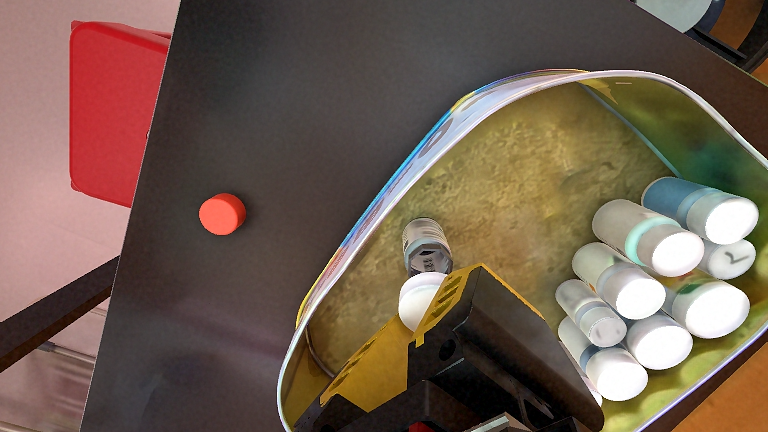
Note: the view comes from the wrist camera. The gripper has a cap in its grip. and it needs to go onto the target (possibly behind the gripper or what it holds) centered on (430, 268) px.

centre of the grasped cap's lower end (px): [432, 297]
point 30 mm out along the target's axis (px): [437, 297]
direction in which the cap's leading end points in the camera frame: [0.11, -0.47, 0.87]
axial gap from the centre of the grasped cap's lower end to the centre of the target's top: 29.9 mm
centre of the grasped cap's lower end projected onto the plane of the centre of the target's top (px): [426, 269]
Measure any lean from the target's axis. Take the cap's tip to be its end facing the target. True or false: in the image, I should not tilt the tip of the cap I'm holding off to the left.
False
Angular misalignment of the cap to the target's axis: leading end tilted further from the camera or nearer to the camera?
nearer
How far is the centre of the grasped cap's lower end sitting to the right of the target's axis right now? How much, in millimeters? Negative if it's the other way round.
-2.2
